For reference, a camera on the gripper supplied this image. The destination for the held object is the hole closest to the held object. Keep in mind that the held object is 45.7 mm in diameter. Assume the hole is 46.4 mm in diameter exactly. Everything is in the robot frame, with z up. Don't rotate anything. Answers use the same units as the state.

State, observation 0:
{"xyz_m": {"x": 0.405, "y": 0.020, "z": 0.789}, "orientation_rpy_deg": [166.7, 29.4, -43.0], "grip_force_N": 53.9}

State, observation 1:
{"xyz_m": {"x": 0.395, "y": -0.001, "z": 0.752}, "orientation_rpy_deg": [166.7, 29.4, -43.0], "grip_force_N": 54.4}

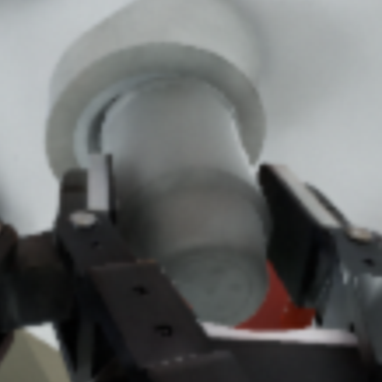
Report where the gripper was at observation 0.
{"x": 0.405, "y": 0.020, "z": 0.789}
